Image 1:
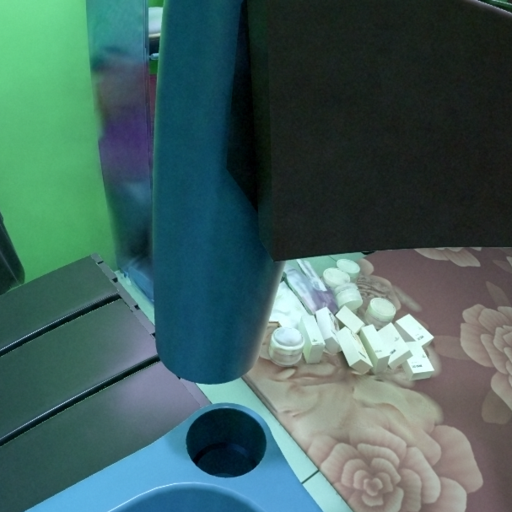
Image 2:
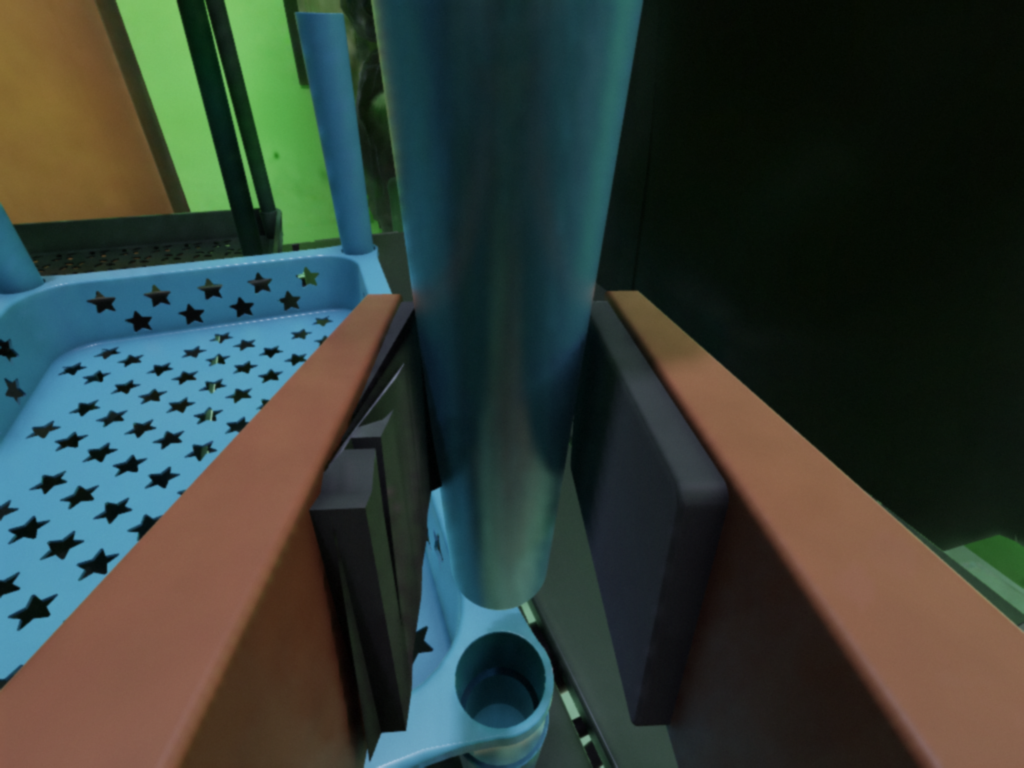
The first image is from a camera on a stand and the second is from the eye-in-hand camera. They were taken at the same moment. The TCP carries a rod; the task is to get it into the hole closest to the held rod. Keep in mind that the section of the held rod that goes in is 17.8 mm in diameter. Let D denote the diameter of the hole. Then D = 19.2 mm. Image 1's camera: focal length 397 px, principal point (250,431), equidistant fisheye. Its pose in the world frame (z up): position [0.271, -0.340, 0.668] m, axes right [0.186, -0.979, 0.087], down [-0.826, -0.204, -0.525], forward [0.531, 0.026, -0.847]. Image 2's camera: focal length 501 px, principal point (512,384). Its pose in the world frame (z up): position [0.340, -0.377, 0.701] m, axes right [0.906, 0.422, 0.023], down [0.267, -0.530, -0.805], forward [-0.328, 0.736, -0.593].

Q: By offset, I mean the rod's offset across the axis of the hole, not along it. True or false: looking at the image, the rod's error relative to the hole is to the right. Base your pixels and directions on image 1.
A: False
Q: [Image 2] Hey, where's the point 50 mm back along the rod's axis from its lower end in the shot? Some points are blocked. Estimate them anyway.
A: (502,347)
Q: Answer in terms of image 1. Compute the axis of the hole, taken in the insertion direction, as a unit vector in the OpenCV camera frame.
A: [-0.09, 0.52, 0.85]
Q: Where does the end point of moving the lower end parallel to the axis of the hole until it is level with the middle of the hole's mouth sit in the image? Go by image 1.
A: (207,445)
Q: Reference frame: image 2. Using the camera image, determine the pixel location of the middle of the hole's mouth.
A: (500,676)
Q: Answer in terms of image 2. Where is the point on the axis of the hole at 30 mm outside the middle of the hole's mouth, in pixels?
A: (501,599)
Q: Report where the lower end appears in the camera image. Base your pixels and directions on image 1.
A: (207,348)
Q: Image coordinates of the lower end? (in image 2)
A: (499,565)
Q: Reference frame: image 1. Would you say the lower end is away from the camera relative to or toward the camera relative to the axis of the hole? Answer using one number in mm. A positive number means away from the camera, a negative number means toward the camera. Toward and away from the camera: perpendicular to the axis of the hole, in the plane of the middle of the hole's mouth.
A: -1.6
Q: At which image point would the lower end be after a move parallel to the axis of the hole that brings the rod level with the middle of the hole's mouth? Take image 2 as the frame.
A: (498,653)
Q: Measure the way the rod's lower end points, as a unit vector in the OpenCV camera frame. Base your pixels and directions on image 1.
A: [-0.16, 0.54, 0.83]
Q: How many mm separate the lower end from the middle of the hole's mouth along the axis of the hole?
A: 33.4 mm
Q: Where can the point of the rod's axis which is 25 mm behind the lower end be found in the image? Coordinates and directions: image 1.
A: (224,216)
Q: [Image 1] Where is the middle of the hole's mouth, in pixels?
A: (226,440)
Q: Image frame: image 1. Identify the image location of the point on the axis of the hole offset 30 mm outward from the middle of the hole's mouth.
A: (232,356)
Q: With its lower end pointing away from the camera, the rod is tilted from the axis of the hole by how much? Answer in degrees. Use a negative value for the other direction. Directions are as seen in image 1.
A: -1.1
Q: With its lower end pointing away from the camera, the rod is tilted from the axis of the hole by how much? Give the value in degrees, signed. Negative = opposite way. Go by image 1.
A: -1.1
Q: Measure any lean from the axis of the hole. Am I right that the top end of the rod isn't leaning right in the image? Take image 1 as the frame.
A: No
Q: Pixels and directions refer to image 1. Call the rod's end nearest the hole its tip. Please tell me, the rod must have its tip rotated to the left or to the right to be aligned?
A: To the right.
